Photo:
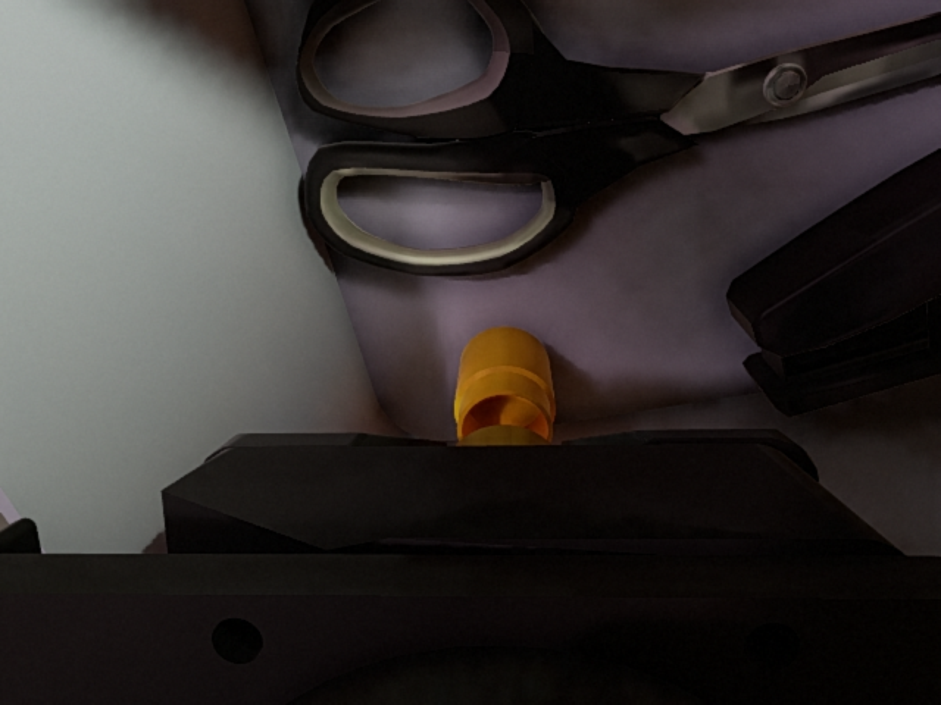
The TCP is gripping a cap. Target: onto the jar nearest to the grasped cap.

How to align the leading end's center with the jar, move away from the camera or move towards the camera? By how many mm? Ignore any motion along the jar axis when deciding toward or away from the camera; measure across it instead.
0.4 mm towards
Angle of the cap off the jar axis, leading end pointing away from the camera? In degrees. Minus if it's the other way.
9
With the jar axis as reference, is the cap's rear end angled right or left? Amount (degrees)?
0°
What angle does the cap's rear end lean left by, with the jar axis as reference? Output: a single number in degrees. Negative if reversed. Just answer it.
0
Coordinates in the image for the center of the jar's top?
[504, 431]
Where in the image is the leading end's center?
[504, 482]
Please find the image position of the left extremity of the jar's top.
[456, 431]
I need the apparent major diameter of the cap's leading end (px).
125
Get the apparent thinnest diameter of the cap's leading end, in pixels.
110
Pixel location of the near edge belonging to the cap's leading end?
[504, 424]
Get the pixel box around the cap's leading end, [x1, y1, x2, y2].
[441, 424, 567, 535]
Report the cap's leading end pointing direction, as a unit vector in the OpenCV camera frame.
[0.05, -0.31, 0.95]
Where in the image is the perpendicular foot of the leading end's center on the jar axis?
[504, 480]
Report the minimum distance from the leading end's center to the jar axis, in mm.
0.4
